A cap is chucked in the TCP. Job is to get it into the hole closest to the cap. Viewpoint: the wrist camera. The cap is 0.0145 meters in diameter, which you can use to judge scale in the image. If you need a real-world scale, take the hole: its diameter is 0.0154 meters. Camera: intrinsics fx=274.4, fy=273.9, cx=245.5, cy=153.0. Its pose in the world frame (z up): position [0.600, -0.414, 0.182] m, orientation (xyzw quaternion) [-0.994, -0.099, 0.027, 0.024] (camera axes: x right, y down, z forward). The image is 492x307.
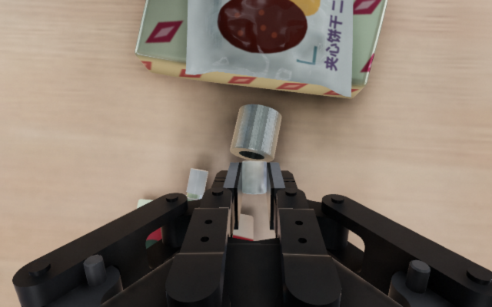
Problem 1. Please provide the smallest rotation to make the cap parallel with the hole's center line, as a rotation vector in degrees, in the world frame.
[-15, -2, -11]
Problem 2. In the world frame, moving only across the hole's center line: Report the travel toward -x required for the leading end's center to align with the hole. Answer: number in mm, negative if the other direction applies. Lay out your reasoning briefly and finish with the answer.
Move to the right ≈ -2.2 mm, along [1.00, -0.01, -0.03]
Move away from the viewer ≈ 1.7 mm, along [-0.03, -0.21, -0.98]
x: -2.2 × 1.0 + 1.7 × -0.03 = -2.3 mm
Answer: 2.3
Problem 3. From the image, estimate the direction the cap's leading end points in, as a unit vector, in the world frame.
[-0.19, 0.98, 0.05]
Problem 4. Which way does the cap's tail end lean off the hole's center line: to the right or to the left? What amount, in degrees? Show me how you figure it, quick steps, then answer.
Leading end at (254, 160)
10 mm back along its center line: (254, 178)
If it were straight, that would be at (250, 177)
The difference has a component of 3.4 px to the right
At about 1.72 px/mm, that's 3.4 / 1.72 = 2.0 mm
Its tail end leans asin(2.0 / 10) = 12° that way, so its leading end points to the left
Answer: 12° right
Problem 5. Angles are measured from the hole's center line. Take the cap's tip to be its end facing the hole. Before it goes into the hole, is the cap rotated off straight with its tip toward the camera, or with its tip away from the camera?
It's rotated with its tip toward the camera.
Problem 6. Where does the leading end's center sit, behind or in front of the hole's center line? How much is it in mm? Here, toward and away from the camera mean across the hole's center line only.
Can't tell exactly from this view: probably between 3.0 mm in front and 7.0 mm behind. A closer look or another angle would help.
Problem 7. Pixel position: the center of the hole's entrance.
(251, 155)
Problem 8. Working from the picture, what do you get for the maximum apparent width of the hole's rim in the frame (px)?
26
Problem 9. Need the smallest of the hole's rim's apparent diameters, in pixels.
6
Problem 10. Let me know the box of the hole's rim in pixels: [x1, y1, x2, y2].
[238, 151, 264, 159]
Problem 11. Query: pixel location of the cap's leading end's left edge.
(241, 160)
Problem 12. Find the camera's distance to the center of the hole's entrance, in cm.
16.3 cm
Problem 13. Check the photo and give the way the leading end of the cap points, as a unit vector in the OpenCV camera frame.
[0.01, -1.00, 0.00]
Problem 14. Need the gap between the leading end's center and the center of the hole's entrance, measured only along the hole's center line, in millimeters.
3.4
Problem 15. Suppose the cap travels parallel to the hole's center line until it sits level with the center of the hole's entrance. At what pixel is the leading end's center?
(255, 155)
